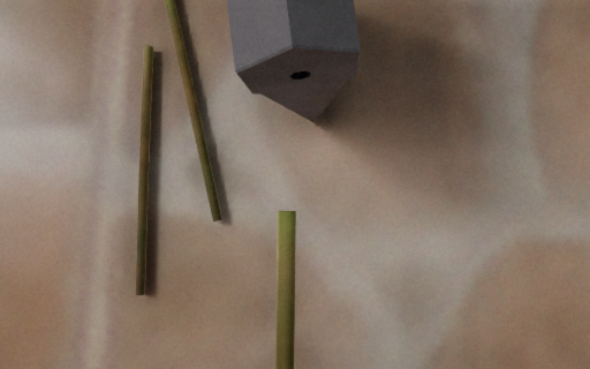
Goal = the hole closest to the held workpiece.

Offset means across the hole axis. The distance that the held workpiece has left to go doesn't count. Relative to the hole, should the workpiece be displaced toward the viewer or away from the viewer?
Away from the viewer
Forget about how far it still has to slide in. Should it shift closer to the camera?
No
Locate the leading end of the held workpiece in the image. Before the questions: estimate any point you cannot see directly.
(286, 210)
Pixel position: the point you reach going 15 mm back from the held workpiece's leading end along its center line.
(285, 282)
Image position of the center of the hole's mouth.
(300, 75)
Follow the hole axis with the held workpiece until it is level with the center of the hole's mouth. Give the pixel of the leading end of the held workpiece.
(269, 71)
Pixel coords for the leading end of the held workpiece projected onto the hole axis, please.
(317, 206)
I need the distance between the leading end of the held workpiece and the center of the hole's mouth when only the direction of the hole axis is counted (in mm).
30.5
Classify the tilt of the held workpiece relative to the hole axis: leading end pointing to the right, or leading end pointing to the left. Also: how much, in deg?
8° right
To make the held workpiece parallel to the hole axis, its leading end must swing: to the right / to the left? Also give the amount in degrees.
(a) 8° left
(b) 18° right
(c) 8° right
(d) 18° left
a
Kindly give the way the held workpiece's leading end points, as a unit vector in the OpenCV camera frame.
[0.01, -1.00, 0.08]
